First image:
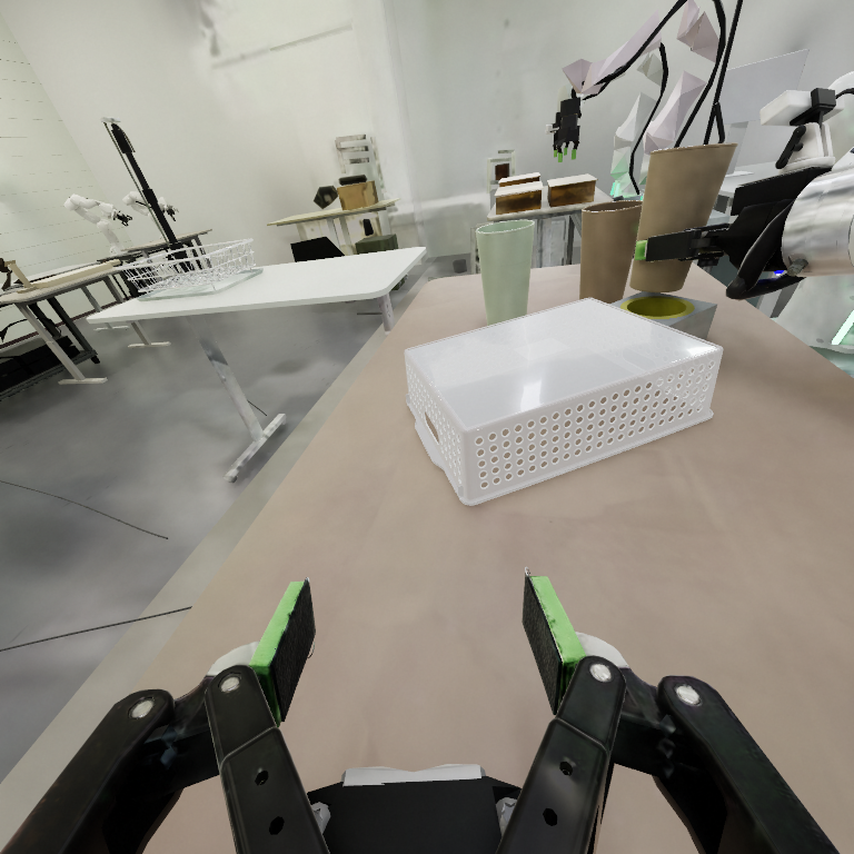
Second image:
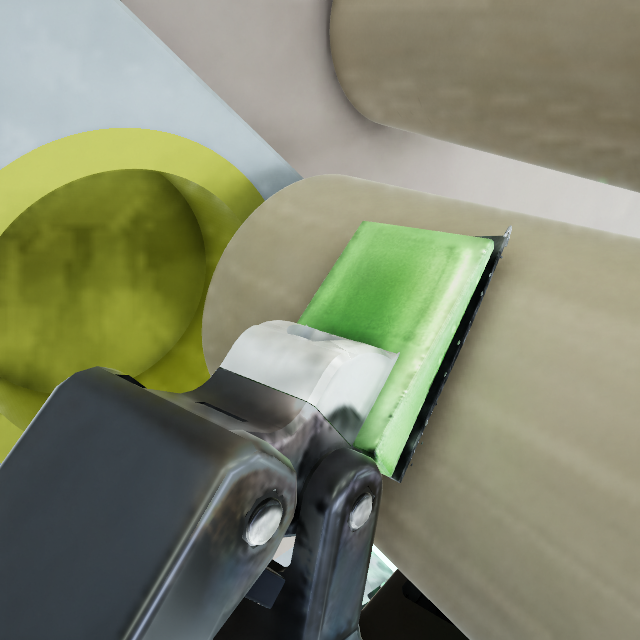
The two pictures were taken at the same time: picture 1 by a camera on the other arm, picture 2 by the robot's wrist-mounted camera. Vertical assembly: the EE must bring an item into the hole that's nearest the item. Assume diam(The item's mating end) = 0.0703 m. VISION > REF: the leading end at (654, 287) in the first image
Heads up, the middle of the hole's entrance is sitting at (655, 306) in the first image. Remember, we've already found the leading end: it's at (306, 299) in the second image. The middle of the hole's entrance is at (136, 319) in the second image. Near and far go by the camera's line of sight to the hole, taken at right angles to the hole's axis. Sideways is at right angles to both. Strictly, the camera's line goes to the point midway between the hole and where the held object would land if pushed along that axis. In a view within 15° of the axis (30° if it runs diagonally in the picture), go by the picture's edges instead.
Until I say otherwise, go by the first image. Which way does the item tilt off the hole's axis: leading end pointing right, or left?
left
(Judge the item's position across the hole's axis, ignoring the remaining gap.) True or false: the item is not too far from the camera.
False
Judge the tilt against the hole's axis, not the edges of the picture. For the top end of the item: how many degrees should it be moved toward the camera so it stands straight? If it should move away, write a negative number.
+6°
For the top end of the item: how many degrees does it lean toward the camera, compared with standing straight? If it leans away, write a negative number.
-6°
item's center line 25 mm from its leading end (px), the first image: (659, 268)
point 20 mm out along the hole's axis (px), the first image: (659, 292)
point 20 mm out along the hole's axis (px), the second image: (171, 350)
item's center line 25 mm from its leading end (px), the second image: (375, 336)
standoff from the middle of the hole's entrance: 13.2 mm
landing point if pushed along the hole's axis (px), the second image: (278, 284)
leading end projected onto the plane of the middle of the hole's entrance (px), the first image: (652, 296)
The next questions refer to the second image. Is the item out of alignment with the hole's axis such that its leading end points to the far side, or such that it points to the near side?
near side
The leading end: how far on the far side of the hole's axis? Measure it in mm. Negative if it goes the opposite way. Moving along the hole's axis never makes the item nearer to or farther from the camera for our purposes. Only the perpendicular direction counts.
29.9
